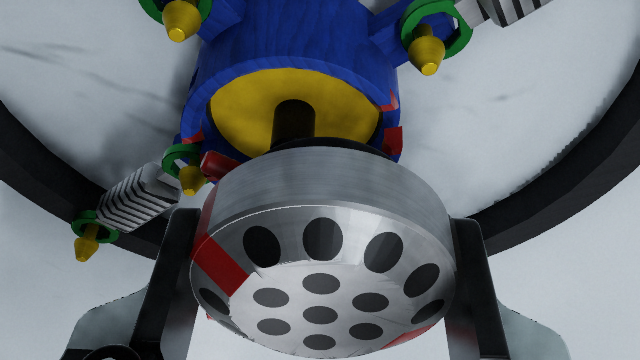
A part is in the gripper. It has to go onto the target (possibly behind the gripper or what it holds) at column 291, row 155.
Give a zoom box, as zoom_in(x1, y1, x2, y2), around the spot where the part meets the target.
zoom_in(180, 60, 480, 360)
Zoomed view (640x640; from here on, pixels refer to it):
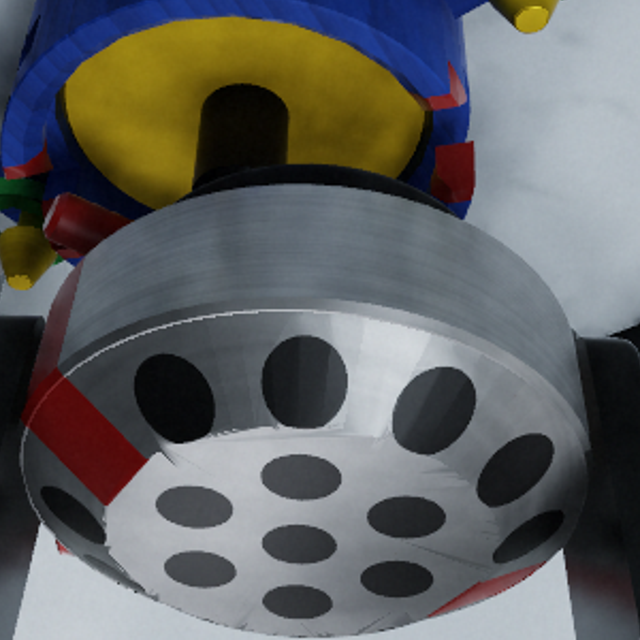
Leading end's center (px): (311, 301)
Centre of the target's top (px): (237, 204)
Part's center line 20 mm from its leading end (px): (305, 428)
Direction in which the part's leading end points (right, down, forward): [0.05, -0.71, 0.71]
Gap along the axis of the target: 8.3 mm
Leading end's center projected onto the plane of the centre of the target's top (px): (312, 251)
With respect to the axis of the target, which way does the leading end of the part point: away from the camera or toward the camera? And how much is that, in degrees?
6 deg away
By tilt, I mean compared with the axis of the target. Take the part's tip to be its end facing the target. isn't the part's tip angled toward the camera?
no
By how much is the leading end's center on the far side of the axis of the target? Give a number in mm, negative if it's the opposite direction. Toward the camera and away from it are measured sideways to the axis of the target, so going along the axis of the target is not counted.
+8.6
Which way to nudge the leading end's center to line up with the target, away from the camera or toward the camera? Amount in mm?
8.6 mm toward
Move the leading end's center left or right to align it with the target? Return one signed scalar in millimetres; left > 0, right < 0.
+10.1
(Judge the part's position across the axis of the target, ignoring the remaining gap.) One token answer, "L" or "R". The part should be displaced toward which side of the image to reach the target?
L
